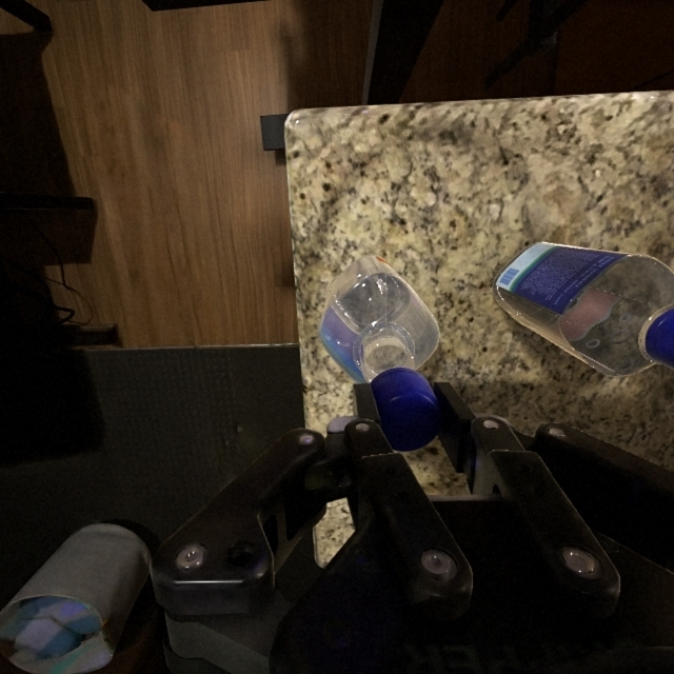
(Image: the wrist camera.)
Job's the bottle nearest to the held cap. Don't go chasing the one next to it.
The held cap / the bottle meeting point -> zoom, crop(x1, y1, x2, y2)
crop(300, 310, 460, 470)
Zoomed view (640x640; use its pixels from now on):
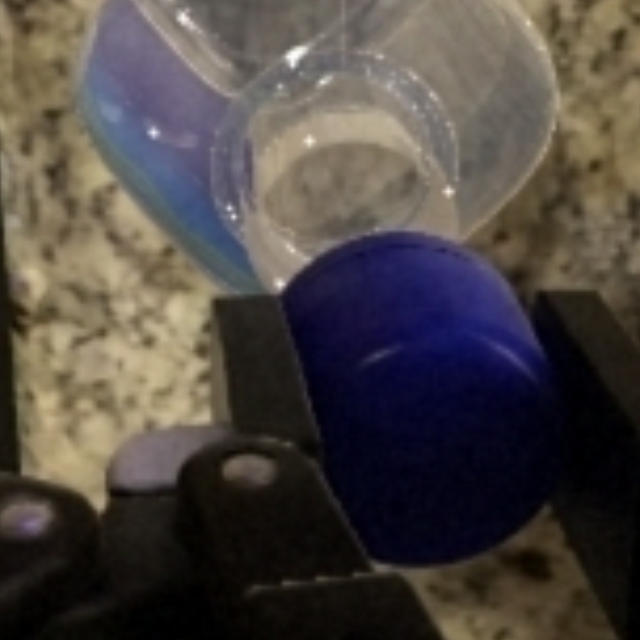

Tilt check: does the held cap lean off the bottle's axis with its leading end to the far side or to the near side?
near side

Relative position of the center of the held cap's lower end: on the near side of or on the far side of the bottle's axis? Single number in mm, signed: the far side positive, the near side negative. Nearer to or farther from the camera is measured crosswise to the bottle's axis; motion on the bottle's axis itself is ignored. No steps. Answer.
12.2

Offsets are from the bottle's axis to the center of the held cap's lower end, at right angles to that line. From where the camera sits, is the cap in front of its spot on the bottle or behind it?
behind

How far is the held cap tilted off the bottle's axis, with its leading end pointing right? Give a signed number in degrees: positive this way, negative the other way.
-2

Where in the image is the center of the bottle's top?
(350, 228)

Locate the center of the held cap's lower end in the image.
(391, 351)

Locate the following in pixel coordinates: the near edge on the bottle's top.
(323, 130)

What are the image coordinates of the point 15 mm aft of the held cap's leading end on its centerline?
(417, 421)

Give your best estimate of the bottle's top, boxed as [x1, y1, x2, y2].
[244, 127, 458, 324]

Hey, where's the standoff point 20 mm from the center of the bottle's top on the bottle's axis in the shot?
(370, 300)

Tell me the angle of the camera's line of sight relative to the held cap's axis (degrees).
31

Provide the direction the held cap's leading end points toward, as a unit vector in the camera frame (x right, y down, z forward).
[-0.03, -0.34, 0.94]

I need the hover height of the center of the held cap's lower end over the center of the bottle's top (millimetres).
9.0

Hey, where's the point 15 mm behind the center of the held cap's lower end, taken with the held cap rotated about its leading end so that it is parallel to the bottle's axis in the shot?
(409, 416)

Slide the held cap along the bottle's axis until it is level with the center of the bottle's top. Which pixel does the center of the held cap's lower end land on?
(381, 316)
